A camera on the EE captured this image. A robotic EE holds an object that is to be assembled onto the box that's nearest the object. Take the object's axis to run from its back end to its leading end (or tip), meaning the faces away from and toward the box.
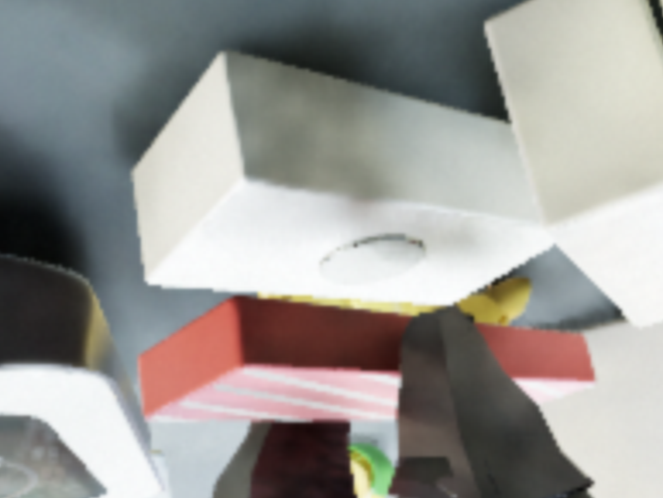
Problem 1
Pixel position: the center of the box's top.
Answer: (373, 263)
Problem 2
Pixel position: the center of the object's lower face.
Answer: (389, 343)
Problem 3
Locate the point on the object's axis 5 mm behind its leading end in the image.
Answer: (395, 374)
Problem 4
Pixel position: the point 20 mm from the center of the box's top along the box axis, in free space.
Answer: (397, 372)
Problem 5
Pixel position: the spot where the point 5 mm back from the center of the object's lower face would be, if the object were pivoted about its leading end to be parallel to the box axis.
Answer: (396, 373)
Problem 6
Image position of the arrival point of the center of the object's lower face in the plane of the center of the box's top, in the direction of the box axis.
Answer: (368, 241)
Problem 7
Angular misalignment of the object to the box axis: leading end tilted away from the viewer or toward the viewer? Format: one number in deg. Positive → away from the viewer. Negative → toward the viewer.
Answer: -1.4
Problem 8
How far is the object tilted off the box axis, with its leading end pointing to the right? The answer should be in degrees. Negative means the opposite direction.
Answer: 1.1
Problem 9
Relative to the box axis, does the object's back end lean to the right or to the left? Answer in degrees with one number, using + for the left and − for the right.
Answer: 1.1
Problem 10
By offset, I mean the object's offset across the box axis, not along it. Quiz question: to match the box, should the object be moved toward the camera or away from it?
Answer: Away from it
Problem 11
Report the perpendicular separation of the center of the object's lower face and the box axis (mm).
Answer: 10 mm
